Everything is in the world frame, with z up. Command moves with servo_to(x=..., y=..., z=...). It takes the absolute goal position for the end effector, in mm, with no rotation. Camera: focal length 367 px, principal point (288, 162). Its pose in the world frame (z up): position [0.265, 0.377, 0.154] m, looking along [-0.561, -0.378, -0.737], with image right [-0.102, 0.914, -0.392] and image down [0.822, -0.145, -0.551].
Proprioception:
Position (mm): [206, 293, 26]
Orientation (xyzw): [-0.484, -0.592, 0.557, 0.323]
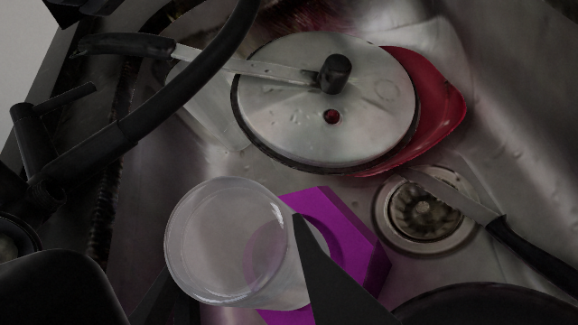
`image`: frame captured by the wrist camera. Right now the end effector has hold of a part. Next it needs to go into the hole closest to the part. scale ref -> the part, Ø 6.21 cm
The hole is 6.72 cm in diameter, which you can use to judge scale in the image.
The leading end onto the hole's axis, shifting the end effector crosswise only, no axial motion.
servo_to(x=208, y=298, z=24)

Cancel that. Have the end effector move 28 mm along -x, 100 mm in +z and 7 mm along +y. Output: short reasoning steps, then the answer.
Now at [206, 293, 26]
Move by [-28, 7, 100]
x: 206 - 28 = 178
y: 293 + 7 = 300
z: 26 + 100 = 126
=> servo_to(x=178, y=300, z=126)
